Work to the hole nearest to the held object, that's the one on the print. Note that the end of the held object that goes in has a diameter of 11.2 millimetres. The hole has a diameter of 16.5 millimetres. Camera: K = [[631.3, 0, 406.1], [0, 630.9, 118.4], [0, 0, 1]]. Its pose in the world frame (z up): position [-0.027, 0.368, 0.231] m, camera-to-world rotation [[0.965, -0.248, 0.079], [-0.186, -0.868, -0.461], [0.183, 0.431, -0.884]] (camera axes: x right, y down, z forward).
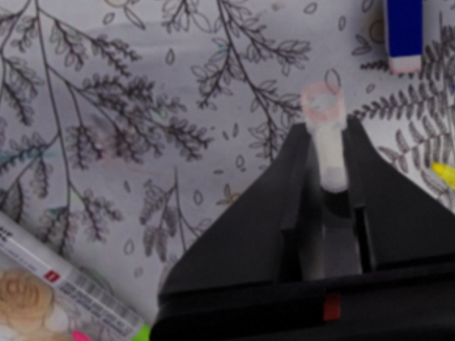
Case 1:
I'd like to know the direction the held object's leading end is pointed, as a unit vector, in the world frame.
[-0.08, -0.90, -0.43]
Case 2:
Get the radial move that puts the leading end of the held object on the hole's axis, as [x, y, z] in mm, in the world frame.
[2.7, -3.3, 5.9]
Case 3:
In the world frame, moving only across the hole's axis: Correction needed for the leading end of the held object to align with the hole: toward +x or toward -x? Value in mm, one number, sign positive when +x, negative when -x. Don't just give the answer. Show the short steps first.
Move to the right ≈ 4.8 mm, along [0.91, -0.37, 0.19]
Move away from the viewer ≈ -5.5 mm, along [0.30, 0.27, -0.91]
x: 4.8 × 0.91 + -5.5 × 0.3 = 2.7 mm
Final answer: 2.7
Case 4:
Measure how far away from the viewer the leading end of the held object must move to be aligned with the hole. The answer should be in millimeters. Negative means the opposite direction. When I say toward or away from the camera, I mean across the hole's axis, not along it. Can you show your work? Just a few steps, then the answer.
Leading end at (336, 178), hole at (348, 197)
Gap along the axis ≈ 1.5 mm
Pushed straight in, it lands at (336, 180)
Its miss has a component of 13.8 px away from the viewer
Scale that way ≈ 2.5 px/mm
Offset = 13.8 / 2.5 = 5.5 mm
Final answer: -5.5
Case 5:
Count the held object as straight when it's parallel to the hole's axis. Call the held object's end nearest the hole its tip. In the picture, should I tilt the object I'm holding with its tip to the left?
Yes
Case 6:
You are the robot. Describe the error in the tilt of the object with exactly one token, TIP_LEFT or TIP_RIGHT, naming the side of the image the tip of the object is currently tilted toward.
TIP_RIGHT
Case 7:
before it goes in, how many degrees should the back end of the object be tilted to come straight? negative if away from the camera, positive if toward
-7°
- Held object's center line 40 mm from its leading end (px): (321, 98)
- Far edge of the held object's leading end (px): (339, 163)
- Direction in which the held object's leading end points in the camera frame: [0.01, 0.61, 0.79]
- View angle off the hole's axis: 37°
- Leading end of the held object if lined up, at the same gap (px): (349, 194)
